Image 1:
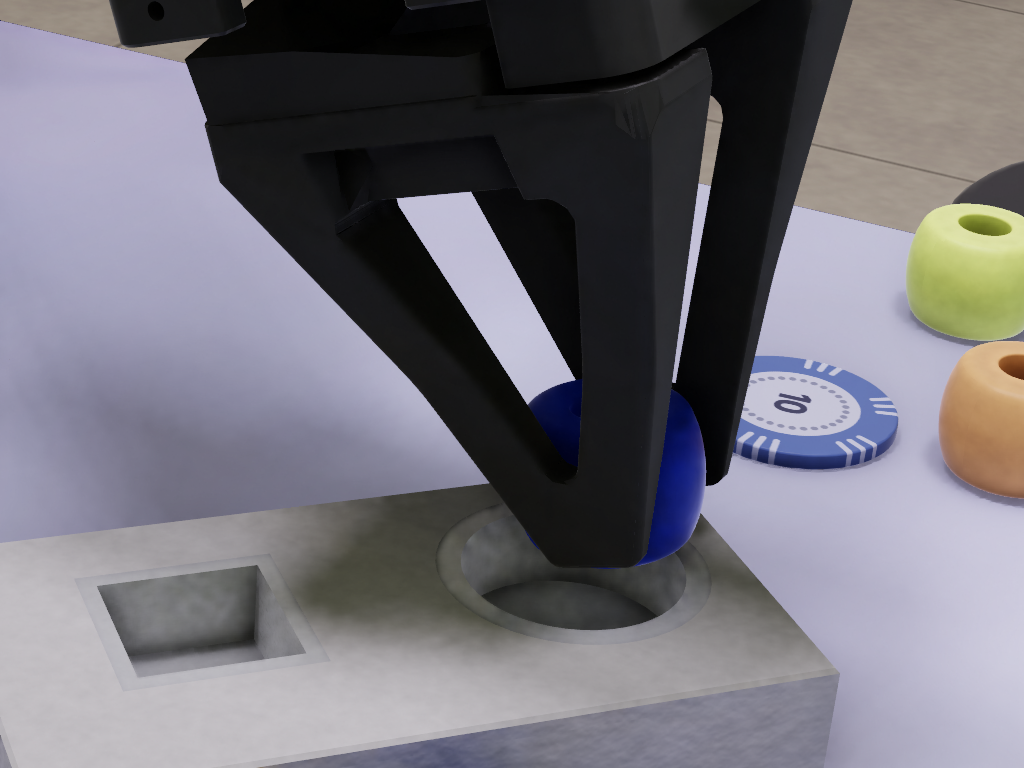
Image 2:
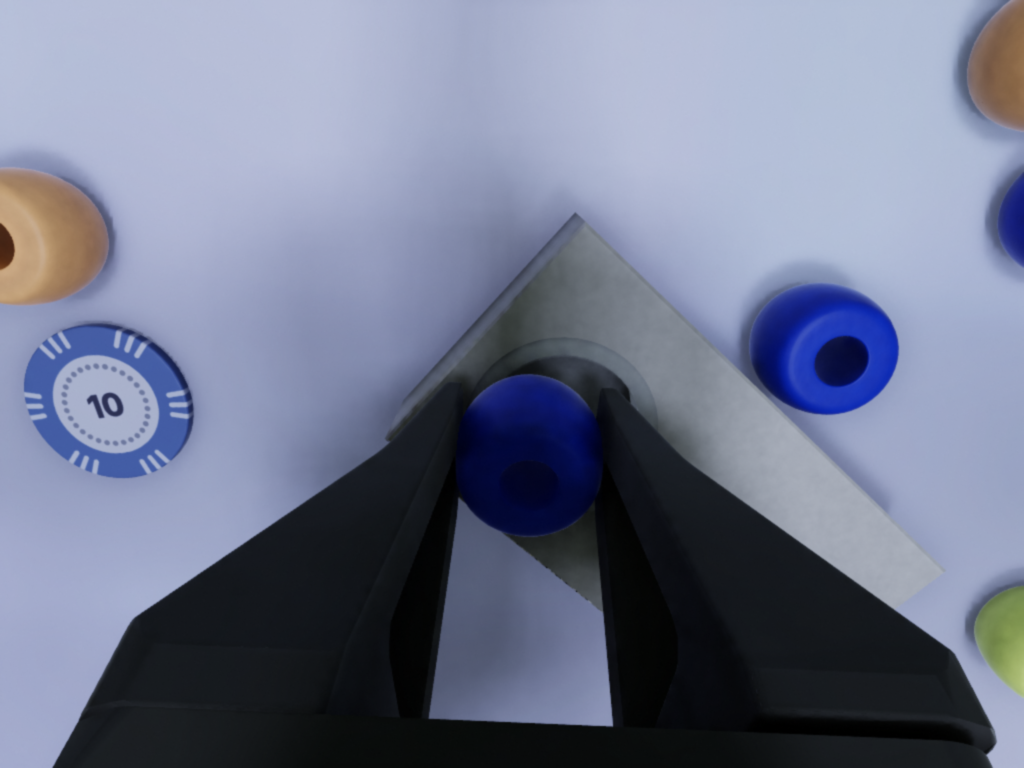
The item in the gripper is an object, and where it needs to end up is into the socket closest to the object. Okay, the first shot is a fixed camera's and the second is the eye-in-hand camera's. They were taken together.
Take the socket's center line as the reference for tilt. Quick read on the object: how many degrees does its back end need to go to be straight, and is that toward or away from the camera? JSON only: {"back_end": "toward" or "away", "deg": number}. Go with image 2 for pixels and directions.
{"back_end": "toward", "deg": 8}

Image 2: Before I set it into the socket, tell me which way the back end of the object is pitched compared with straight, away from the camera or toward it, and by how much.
Away from the camera by 8°

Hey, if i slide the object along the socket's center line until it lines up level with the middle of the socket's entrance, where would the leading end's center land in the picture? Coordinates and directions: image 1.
x=608, y=552

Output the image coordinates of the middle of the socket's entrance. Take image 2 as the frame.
x=560, y=431

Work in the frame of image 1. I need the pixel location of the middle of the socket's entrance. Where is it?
x=573, y=567

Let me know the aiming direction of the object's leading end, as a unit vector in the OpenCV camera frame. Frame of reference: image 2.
[0.02, -0.46, 0.89]

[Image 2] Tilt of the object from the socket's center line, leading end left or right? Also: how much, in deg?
1° right

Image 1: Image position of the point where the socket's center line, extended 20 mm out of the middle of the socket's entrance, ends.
x=587, y=448

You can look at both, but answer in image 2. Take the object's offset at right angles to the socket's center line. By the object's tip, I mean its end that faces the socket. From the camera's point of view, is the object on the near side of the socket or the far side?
The near side.

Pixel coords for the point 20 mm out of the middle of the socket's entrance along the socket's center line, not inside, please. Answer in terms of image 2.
x=567, y=474

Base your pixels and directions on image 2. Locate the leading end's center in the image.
x=528, y=425

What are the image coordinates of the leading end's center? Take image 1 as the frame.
x=610, y=535

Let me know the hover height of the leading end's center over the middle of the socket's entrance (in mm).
3.0

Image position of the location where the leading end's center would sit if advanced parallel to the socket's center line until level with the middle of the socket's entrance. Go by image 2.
x=528, y=419

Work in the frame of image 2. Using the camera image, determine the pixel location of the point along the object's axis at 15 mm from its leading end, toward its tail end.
x=528, y=466

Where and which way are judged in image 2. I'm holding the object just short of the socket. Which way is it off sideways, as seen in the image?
Left.

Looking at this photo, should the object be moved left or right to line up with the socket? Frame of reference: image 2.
It should be moved right.

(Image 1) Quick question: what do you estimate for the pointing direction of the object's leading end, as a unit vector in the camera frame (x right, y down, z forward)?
[0.04, 0.92, 0.39]

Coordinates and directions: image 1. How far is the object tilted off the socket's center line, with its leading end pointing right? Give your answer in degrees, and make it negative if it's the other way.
8

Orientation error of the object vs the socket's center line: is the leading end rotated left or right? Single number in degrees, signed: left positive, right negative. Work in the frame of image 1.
-8

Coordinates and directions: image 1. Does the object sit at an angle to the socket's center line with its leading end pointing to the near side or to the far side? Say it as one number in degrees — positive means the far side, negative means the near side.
-3

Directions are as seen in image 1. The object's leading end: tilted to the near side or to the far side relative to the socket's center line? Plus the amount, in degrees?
3° to the near side
